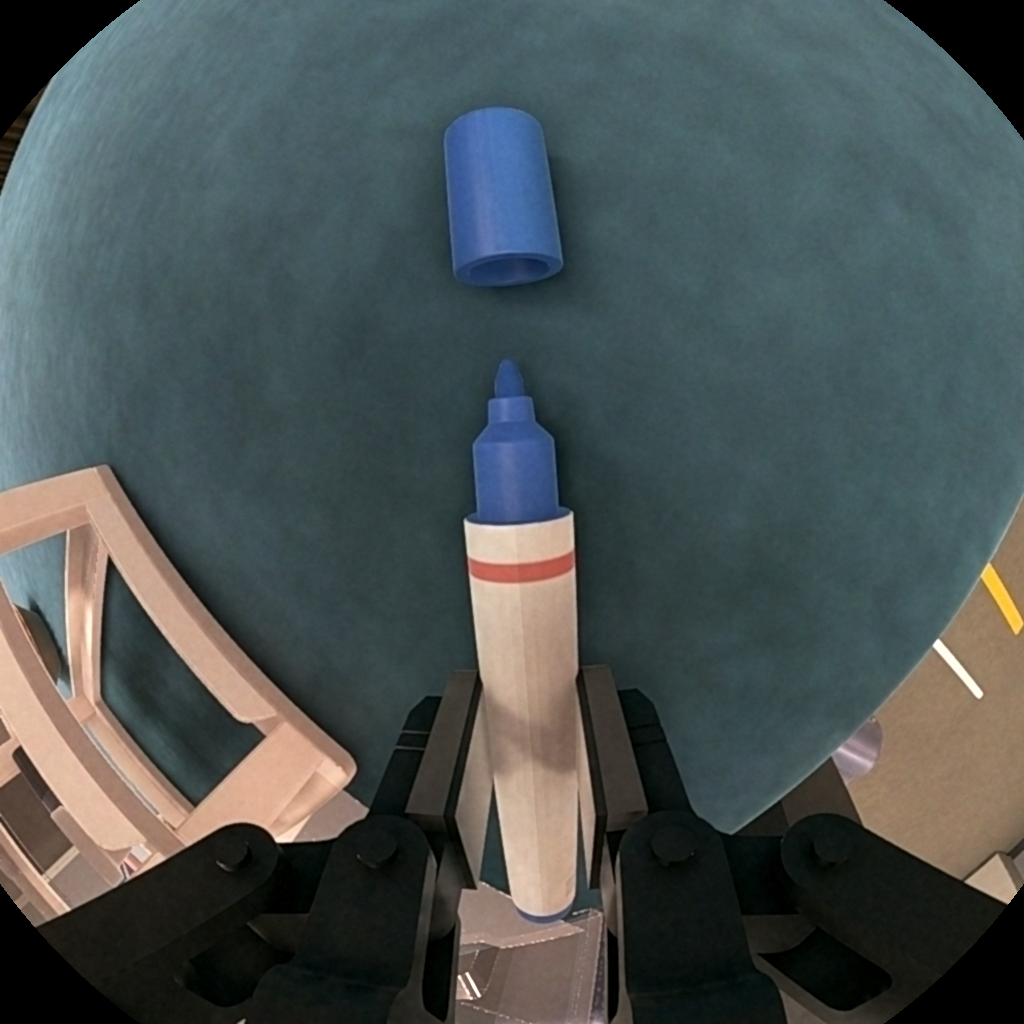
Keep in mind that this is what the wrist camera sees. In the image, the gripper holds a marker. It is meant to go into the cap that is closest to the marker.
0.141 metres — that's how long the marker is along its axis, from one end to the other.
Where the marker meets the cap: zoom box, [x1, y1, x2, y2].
[310, 150, 700, 540]
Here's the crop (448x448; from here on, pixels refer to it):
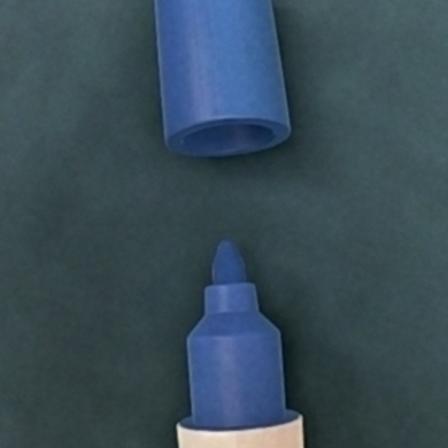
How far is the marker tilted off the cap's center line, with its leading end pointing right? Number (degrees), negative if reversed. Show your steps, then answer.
Leading end at [226, 240]
20 mm back along its center line: [236, 379]
If it were straight, that would be at [240, 378]
The difference has a component of 3.5 px left
At about 6.93 px/mm, that's 3.5 / 6.93 = 0.5 mm
Its back end leans asin(0.5 / 20) = 1° that way, so its leading end points right
=> +1
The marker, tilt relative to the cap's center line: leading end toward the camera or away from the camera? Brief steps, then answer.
If it were straight, the marker would be seen about 84° from end-on
It's seen about 79° from end-on
Its back end leans 84 - 79 = 5° toward the camera, so its leading end points away from the camera
=> away
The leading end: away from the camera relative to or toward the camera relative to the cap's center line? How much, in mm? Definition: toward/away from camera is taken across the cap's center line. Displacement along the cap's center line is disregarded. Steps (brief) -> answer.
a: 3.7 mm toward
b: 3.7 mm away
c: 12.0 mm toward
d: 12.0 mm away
Leading end at [226, 240], cap at [228, 139]
Gap along the axis ≈ 16.4 mm
Pushed straight in, it lands at [215, 133]
Its miss has a component of 7.5 px toward the camera
Scale that way ≈ 2.01 px/mm
Offset = 7.5 / 2.01 = 3.7 mm
=> a
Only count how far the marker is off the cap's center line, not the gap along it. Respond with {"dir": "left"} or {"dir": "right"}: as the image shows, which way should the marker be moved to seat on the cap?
{"dir": "right"}
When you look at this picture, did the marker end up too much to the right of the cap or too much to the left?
left
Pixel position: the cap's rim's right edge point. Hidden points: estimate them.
[274, 135]
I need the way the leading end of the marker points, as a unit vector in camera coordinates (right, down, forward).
[-0.07, -0.98, -0.16]
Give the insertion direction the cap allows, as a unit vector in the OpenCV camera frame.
[-0.10, -0.97, -0.24]
